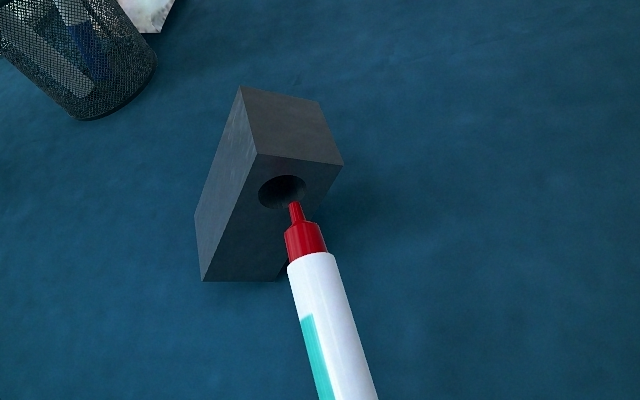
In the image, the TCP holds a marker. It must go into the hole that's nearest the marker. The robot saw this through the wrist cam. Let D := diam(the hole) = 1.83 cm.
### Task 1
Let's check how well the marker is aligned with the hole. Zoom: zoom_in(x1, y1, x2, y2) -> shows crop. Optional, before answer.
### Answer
zoom_in(200, 80, 460, 340)
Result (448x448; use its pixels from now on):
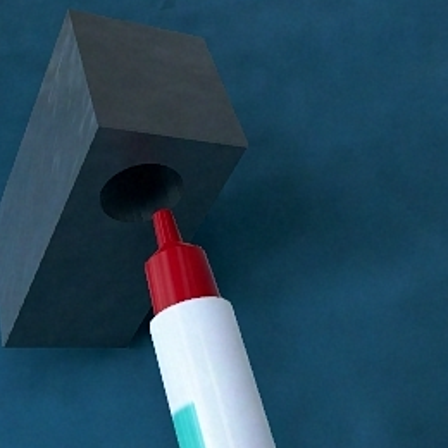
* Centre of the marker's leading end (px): x=162, y=213
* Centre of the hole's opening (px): x=142, y=194
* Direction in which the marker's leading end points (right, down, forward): [-0.26, -0.85, 0.46]
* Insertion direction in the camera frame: [-0.26, -0.74, 0.62]
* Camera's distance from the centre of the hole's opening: 16.7 cm
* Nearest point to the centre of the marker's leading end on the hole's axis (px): x=148, y=217
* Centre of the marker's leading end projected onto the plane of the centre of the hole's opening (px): x=155, y=190
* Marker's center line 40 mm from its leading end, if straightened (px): x=212, y=383

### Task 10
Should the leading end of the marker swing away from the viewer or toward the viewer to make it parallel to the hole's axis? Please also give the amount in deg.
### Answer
Away, 11°

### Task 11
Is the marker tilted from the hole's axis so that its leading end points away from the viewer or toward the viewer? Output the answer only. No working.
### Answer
Toward
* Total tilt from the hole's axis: 11°
